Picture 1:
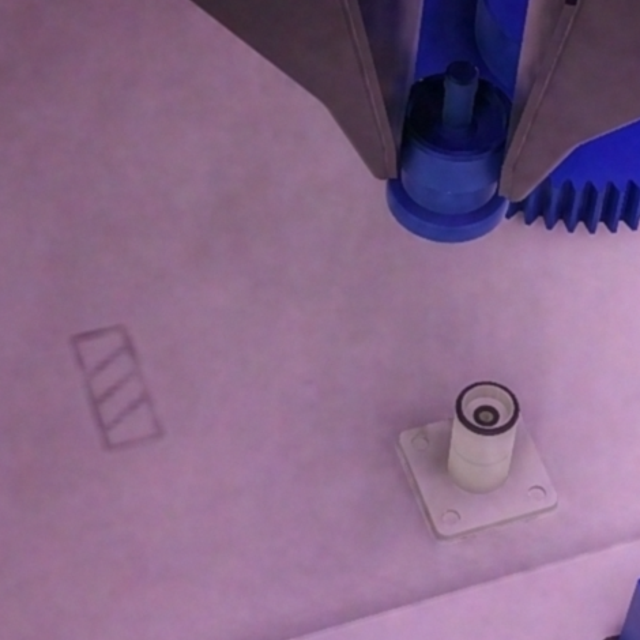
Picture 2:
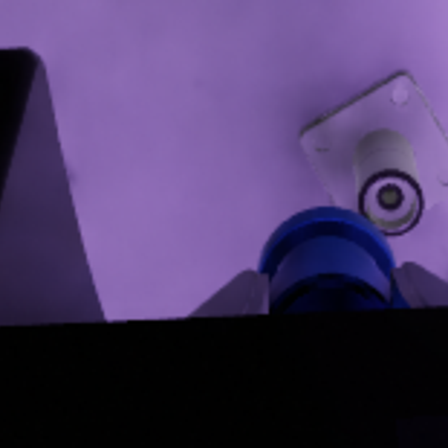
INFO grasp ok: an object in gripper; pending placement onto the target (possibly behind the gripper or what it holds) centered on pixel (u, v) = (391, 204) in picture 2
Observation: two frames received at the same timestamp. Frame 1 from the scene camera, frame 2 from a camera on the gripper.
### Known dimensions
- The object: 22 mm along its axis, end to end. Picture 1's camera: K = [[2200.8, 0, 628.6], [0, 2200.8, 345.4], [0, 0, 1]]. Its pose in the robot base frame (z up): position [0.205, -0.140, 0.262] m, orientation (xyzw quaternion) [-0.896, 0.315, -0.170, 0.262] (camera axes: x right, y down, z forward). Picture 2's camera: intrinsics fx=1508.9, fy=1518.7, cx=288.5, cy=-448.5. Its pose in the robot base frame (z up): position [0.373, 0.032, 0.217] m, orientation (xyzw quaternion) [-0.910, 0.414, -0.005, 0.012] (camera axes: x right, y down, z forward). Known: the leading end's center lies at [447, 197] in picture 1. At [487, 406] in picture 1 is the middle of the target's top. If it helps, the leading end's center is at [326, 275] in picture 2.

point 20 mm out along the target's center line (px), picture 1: [501, 316]
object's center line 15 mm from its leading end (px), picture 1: [457, 114]
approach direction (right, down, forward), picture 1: [-0.14, 0.58, 0.81]
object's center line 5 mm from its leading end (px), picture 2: [328, 297]
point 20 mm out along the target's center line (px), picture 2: [402, 275]
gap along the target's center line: 33.4 mm
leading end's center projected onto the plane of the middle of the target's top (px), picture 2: [320, 156]
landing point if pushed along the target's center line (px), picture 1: [428, 356]
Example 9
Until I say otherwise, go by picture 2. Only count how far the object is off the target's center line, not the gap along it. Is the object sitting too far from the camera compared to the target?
No
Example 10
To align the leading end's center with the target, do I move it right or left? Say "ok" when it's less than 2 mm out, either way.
right
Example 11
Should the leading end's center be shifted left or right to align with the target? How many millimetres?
8.2 mm right
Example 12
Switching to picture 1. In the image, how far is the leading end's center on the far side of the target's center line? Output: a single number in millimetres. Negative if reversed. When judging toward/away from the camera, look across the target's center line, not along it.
6.6
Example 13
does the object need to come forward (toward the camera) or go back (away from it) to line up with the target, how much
forward, 6.6 mm
